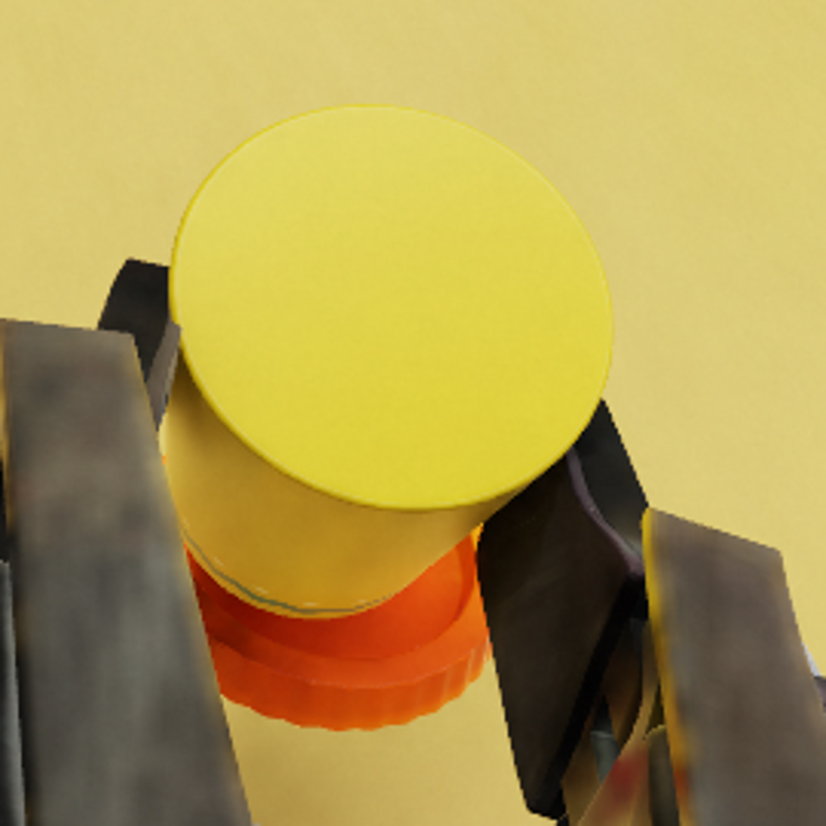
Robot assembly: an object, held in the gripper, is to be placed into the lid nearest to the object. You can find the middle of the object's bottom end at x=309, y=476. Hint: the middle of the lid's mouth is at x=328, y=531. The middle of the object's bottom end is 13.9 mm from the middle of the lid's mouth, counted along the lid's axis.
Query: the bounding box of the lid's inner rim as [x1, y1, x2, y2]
[180, 425, 474, 654]
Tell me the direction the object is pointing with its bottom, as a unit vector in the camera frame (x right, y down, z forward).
[-0.18, 0.50, 0.85]
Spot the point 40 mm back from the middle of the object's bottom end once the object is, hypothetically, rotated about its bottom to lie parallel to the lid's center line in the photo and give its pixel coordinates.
x=390, y=205
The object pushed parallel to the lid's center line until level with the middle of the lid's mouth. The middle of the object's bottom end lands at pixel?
x=285, y=555
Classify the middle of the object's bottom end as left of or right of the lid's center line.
Left
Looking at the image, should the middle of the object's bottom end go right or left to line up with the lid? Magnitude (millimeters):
Right, 4.2 mm
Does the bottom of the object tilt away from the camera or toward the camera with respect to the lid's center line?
Away
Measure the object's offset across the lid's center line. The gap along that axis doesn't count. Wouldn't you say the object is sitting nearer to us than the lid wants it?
Yes
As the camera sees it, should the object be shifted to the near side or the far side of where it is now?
the far side
